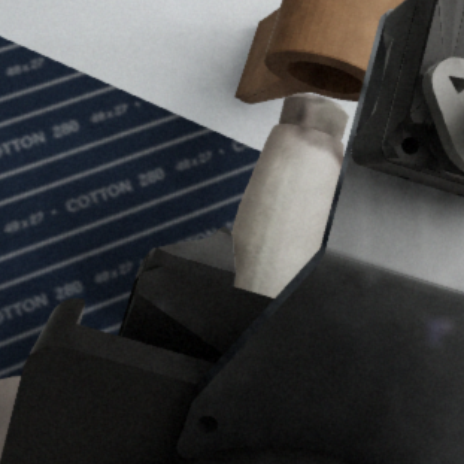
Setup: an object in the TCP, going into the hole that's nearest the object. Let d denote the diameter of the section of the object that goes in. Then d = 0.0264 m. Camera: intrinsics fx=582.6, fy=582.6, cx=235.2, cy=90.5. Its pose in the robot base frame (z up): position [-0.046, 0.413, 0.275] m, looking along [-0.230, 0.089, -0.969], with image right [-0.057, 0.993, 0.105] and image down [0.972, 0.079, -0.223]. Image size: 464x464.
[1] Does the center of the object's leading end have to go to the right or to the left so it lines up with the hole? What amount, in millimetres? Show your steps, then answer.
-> Leading end at [317, 103], hole at [324, 78]
Gap along the axis ≈ 10.2 mm
Pushed straight in, it lands at [325, 76]
Its miss has a component of 0.1 px to the right
Scale that way ≈ 2.92 px/mm
Offset = 0.1 / 2.92 = 0.0 mm
=> 0.0 mm
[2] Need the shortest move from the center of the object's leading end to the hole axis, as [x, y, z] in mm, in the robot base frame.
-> [0.1, 0.3, -2.3]
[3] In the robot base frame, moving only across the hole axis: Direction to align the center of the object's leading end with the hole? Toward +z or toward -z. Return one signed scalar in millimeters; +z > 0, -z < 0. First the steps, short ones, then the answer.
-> Move to the right ≈ 0.0 mm, along [0.24, 0.95, 0.17]
Move away from the viewer ≈ 2.3 mm, along [0.04, 0.17, -0.98]
z: 0.0 × 0.17 + 2.3 × -0.98 = -2.3 mm
=> -2.3
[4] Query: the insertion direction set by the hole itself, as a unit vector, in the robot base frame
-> [-0.97, 0.25, 0.00]
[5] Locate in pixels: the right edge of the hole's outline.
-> [364, 89]
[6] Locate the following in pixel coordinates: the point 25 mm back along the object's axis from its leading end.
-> [298, 174]
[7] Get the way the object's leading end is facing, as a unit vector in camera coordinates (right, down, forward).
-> [0.29, -0.92, 0.27]
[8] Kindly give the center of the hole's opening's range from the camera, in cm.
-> 20.5 cm
